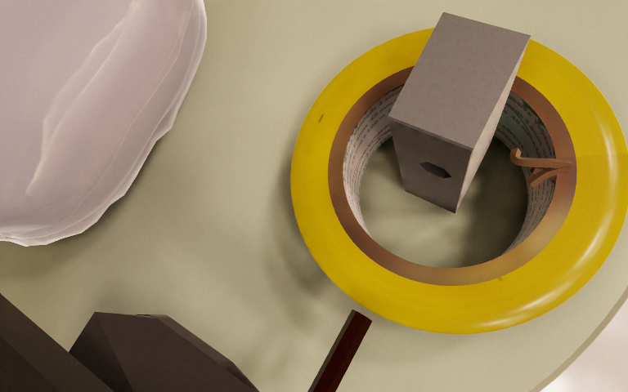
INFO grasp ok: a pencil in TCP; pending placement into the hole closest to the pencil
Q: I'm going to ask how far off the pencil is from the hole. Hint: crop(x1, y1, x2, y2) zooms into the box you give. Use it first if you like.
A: crop(170, 22, 540, 392)
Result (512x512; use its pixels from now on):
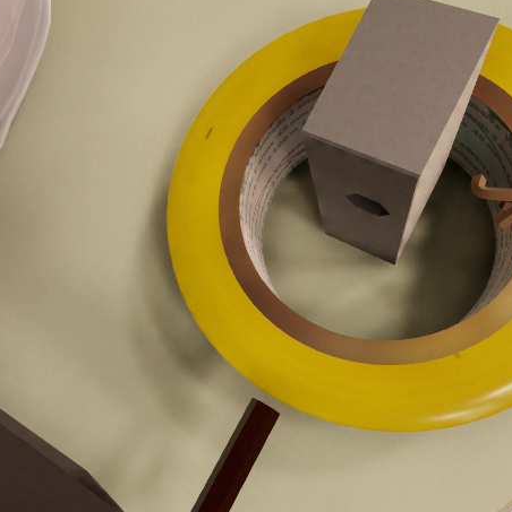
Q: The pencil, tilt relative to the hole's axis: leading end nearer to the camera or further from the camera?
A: Further
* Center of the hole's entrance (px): [367, 205]
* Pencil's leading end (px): [266, 405]
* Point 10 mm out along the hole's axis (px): [349, 240]
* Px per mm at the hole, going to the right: 4.1
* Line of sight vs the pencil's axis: 86°
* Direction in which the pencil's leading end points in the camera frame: [0.51, -0.83, 0.25]
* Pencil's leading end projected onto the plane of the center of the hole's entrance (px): [368, 205]
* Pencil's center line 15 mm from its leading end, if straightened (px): [236, 462]
